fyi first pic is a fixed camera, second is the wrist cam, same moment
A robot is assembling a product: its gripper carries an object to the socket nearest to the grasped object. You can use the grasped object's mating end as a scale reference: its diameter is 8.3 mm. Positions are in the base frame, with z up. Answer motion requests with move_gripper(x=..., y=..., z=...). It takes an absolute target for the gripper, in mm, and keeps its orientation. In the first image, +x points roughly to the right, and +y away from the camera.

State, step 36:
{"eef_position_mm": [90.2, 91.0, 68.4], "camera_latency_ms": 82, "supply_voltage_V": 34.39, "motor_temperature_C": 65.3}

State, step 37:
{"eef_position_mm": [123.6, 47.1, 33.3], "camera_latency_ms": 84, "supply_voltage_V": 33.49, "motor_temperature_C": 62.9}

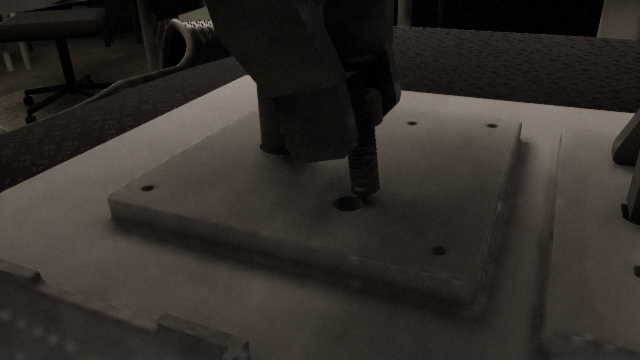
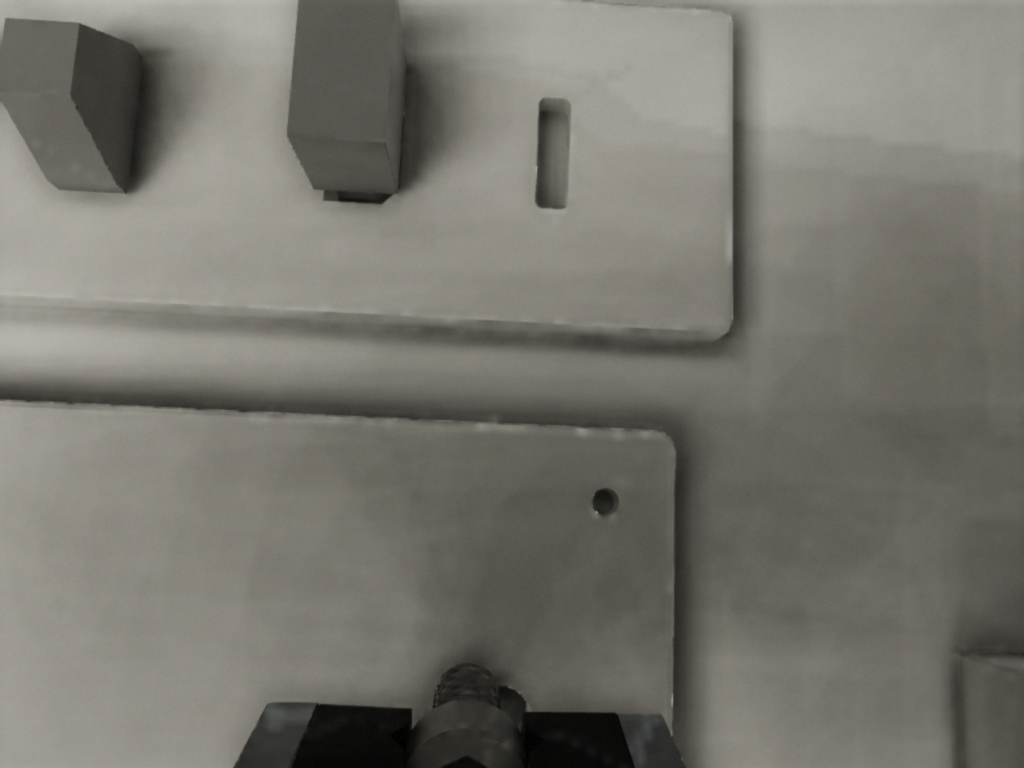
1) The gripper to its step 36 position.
move_gripper(x=90.2, y=91.0, z=68.4)
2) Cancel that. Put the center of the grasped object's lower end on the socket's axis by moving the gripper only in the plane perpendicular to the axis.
move_gripper(x=118.3, y=44.9, z=33.3)
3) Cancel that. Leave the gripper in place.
move_gripper(x=123.6, y=47.1, z=33.3)
